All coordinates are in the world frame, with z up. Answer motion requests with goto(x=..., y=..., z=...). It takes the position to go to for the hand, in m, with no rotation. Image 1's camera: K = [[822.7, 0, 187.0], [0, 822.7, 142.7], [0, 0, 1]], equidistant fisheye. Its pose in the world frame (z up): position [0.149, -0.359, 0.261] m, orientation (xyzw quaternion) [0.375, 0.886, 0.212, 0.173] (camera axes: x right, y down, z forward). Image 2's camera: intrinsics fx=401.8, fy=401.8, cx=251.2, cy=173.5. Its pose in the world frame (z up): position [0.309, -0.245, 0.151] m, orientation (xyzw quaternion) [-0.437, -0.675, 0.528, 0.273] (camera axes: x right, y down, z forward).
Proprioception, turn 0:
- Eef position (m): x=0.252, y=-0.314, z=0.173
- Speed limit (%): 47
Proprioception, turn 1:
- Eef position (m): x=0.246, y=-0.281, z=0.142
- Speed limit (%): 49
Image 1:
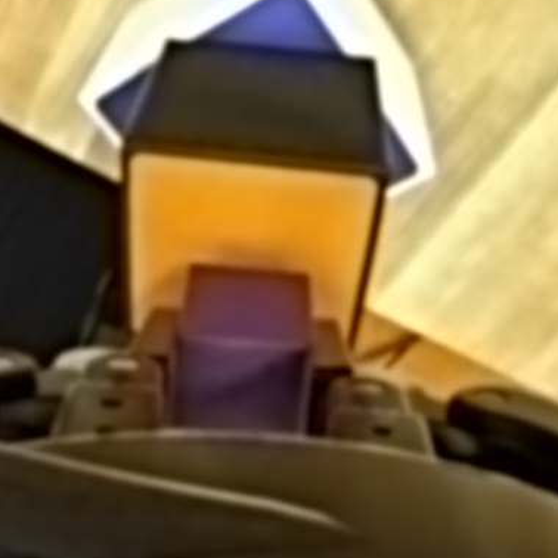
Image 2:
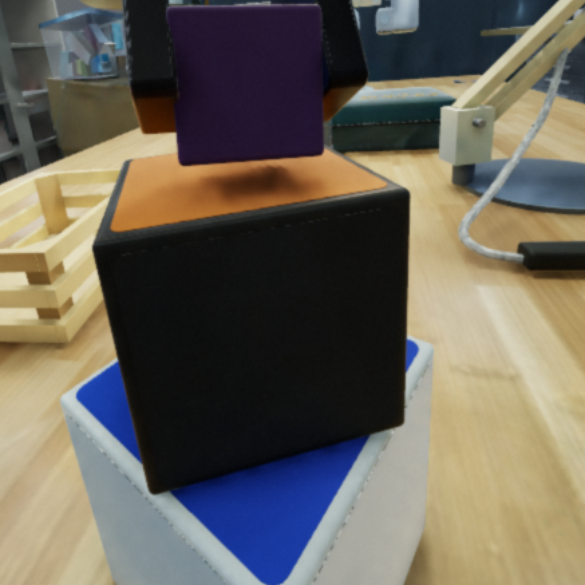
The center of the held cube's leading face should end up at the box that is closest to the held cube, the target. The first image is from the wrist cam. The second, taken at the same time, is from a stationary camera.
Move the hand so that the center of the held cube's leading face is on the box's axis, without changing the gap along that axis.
goto(x=0.240, y=-0.287, z=0.142)

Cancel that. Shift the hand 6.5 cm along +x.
goto(x=0.311, y=-0.281, z=0.142)

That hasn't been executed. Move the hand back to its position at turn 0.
goto(x=0.252, y=-0.314, z=0.173)
